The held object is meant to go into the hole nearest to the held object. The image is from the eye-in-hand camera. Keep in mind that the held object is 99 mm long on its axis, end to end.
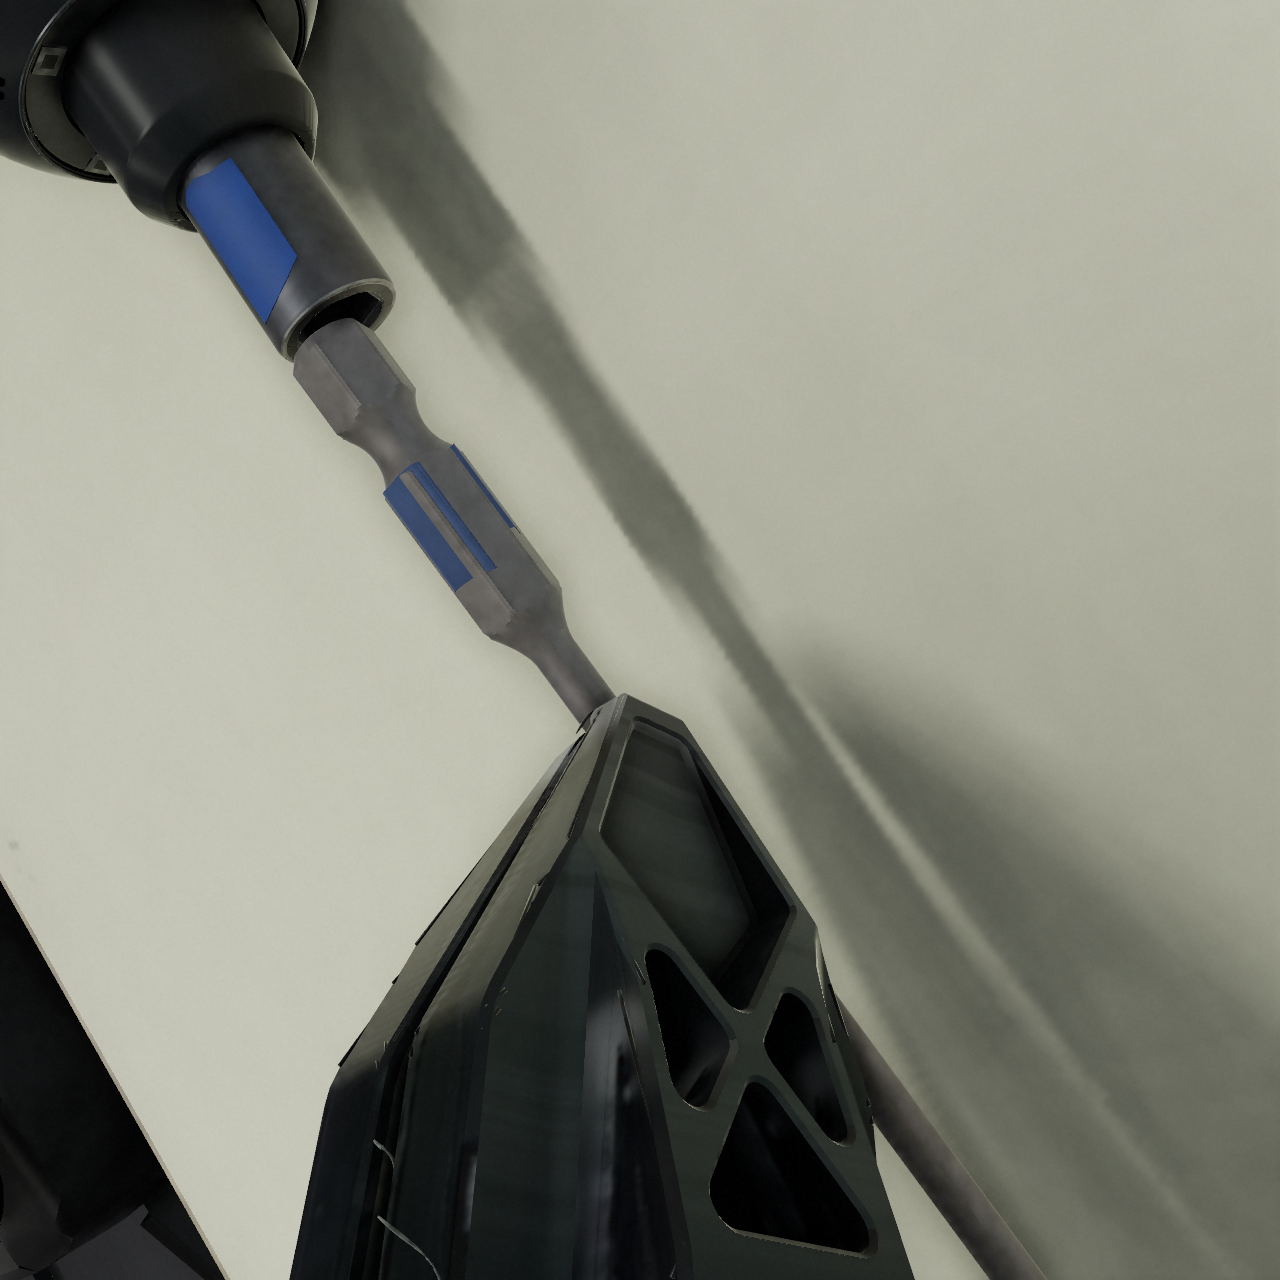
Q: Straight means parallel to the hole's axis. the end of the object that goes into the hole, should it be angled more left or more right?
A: right

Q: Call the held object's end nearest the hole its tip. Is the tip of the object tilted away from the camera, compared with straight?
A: No

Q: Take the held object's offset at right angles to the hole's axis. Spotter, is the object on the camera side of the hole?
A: Yes

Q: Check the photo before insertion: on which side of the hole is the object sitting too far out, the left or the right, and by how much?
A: The left, 2 mm

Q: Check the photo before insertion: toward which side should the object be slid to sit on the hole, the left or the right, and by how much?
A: The right, 2 mm
